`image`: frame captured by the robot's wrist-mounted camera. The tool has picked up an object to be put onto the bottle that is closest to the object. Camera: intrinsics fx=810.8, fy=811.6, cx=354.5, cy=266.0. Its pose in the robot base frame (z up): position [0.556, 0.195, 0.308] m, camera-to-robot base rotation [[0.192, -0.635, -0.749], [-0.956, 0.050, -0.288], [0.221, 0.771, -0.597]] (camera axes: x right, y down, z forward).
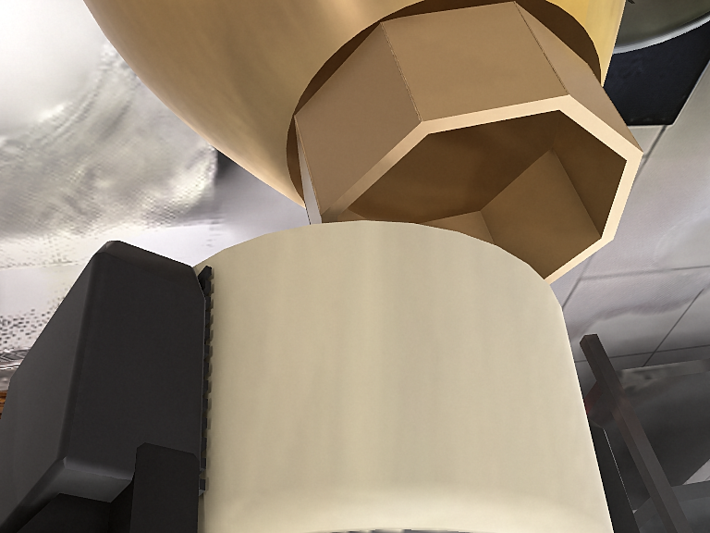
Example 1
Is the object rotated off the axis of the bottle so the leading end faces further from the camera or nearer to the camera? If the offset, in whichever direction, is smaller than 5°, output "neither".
neither
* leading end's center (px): (355, 343)
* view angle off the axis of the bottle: 54°
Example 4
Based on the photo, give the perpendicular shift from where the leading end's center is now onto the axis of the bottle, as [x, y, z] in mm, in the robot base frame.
[7.8, -12.0, 0.0]
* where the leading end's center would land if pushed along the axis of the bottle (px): (340, 287)
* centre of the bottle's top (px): (479, 228)
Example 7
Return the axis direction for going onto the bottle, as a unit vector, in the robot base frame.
[0.00, 0.00, -1.00]
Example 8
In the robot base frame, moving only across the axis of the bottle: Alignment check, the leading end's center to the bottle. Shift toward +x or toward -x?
+x
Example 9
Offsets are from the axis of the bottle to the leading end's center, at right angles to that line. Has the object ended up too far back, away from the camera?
Yes
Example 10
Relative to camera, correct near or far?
Near
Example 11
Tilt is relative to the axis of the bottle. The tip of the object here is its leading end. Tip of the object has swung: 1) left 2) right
2
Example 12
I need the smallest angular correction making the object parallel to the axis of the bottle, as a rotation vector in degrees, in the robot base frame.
[10, 2, 0]
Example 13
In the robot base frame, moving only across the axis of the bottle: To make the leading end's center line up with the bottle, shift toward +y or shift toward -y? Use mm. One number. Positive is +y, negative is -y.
-12.0
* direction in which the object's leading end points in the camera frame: [-0.04, -0.79, 0.62]
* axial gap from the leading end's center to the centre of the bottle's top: 6.5 mm
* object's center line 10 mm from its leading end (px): (360, 445)
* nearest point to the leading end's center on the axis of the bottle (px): (502, 283)
